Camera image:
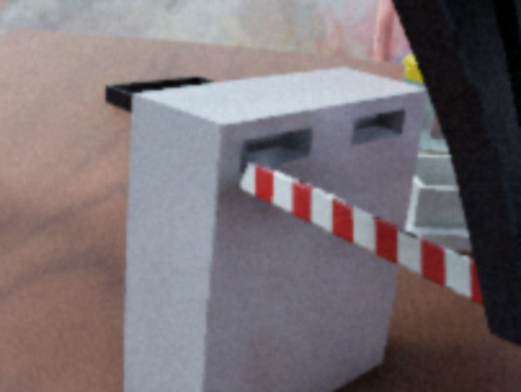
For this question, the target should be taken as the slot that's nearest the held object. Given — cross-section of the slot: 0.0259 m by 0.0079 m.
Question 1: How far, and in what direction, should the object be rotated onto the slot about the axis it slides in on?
23.7 degrees counterclockwise
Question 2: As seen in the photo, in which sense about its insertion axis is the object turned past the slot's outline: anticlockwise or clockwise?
clockwise
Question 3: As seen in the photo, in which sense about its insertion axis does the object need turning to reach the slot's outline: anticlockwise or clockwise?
anticlockwise
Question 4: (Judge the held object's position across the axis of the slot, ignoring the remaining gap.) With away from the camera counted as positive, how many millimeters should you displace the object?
5.9 mm
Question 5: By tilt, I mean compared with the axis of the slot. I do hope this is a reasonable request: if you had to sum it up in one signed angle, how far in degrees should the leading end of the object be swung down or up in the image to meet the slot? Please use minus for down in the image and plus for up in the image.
-2.7°
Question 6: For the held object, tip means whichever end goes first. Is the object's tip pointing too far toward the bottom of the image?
No
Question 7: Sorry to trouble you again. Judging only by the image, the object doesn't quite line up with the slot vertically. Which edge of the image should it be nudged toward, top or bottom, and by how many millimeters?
Top, 8.2 mm
